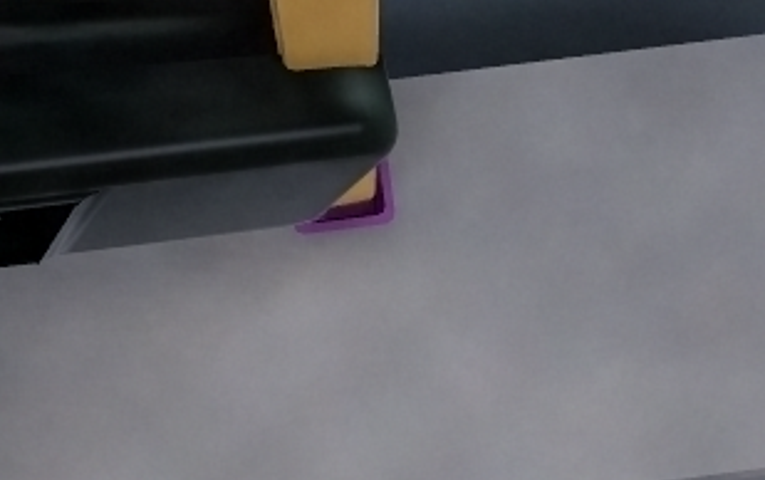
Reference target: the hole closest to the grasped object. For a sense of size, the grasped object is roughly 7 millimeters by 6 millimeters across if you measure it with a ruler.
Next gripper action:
Turn the grasped object 4.6° clockwise, as seen from its upper end. Then slide it straight in.
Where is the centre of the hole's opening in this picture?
(337, 171)
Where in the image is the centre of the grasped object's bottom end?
(333, 165)
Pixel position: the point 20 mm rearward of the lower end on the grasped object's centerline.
(328, 98)
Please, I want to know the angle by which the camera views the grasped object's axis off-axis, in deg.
14.1
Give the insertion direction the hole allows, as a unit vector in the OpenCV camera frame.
[-0.03, 0.04, 1.00]
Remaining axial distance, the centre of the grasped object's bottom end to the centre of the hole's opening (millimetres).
Hard to tell from nearly end-on: about 0 to 6 mm. A look from the side would help.
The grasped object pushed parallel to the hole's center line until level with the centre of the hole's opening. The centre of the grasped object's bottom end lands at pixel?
(334, 171)
